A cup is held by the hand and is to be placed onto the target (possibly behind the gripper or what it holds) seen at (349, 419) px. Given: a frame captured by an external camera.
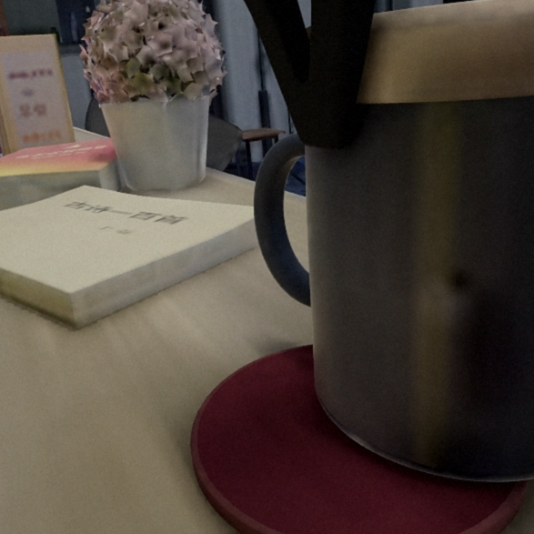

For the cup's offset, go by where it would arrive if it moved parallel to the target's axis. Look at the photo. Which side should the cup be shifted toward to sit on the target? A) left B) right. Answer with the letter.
A

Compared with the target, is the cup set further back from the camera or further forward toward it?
Further back
